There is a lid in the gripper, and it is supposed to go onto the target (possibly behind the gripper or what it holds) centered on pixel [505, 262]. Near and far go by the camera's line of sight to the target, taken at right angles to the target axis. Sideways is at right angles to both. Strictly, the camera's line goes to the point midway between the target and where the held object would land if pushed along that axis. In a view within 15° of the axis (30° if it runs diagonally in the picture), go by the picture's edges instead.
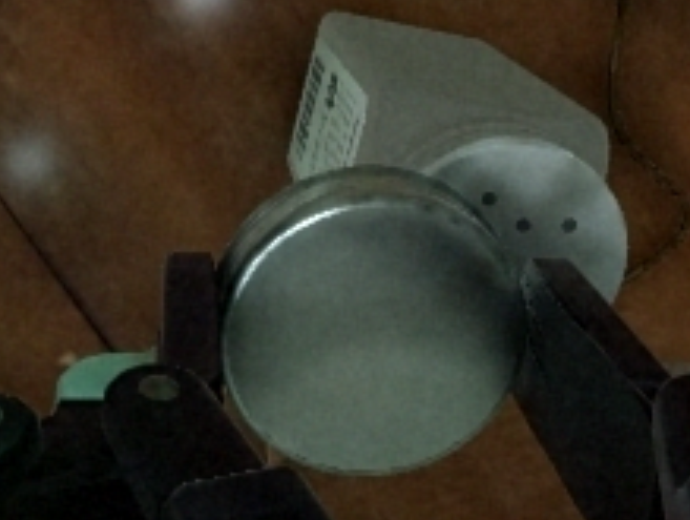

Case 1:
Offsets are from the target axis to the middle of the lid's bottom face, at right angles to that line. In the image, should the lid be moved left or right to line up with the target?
Right
